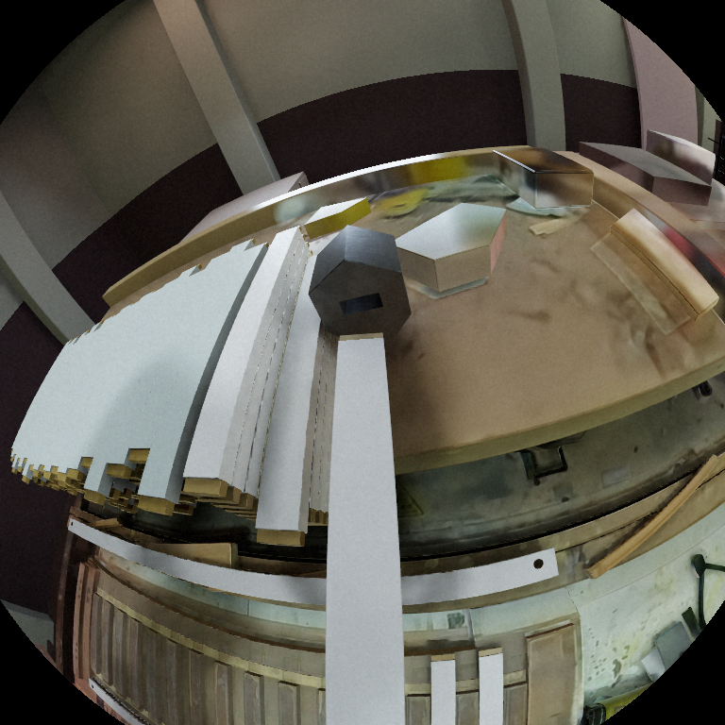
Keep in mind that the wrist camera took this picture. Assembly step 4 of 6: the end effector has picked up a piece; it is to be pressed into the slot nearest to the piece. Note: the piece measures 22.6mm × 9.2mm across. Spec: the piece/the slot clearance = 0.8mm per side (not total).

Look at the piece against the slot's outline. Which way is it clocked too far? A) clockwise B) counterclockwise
A
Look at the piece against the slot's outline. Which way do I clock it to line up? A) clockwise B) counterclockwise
B
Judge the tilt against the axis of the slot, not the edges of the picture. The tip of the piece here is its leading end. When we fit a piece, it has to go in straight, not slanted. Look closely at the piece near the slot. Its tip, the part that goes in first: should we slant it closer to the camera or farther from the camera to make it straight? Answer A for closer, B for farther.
A
